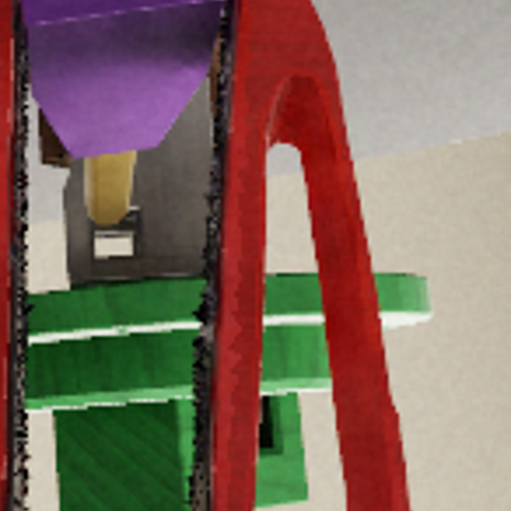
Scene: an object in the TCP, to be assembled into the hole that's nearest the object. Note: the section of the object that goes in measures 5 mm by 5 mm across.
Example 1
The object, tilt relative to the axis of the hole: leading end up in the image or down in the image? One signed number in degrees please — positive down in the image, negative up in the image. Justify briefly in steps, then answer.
Leading end at [105, 206]
50 mm back along its center line: [114, 75]
If it were straight, that would be at [112, 135]
The difference has a component of 60.0 px up in the image
At about 10.66 px/mm, that's 60.0 / 10.66 = 5.6 mm
Its rear end leans asin(5.6 / 50) = 6° that way, so its leading end points down in the image
Final answer: 6

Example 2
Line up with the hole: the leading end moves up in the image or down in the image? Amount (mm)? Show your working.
Leading end at [105, 206], hole at [116, 233]
Gap along the axis ≈ 10.3 mm
Pushed straight in, it lands at [104, 217]
Its miss has a component of 16.4 px up in the image
Scale that way ≈ 7.79 px/mm
Offset = 16.4 / 7.79 = 2.1 mm
Final answer: down, 2.1 mm

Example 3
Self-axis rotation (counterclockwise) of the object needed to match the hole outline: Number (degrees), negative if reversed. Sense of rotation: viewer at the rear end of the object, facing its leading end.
-5

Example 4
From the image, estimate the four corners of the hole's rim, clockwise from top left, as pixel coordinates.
[92, 211], [137, 209], [140, 255], [94, 257]

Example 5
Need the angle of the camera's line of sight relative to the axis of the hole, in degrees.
7°

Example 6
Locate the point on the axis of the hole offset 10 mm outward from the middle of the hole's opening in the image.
[117, 224]

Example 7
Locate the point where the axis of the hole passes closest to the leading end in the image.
[117, 223]

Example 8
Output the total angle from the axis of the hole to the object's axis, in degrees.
6°
